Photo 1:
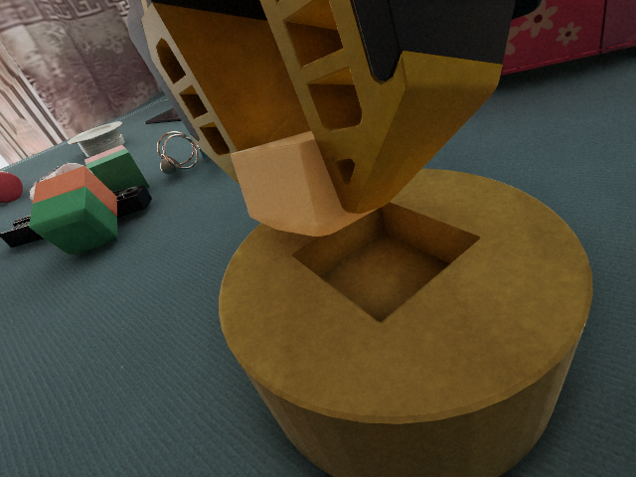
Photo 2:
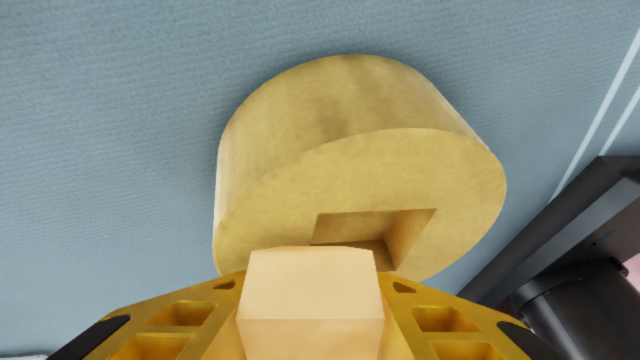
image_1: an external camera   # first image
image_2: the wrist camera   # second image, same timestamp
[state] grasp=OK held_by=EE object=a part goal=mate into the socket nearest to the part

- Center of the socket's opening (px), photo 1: [379, 246]
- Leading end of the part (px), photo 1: [326, 216]
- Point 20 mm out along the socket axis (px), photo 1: [369, 183]
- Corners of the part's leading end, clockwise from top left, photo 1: [264, 229], [327, 200], [390, 203], [324, 240]
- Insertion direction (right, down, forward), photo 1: [0.23, 0.78, 0.58]
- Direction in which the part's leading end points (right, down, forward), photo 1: [0.22, 0.91, 0.35]
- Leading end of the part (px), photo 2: [313, 274]
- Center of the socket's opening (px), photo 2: [363, 247]
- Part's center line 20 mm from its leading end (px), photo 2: [312, 338]
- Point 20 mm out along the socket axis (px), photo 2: [384, 307]
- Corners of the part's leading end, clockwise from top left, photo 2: [263, 243], [361, 243], [355, 300], [272, 301]
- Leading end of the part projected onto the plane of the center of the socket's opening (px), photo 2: [310, 258]
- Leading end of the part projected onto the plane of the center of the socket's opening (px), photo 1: [330, 232]

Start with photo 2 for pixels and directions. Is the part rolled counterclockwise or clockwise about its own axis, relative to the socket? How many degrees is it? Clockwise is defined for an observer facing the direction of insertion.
Counterclockwise, 9°

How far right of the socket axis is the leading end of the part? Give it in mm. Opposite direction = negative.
-17.7

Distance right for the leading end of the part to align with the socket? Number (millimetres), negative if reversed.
+17.7

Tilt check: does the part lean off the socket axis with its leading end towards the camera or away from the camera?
Away

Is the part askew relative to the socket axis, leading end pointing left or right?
Right

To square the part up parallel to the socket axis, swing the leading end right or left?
Left
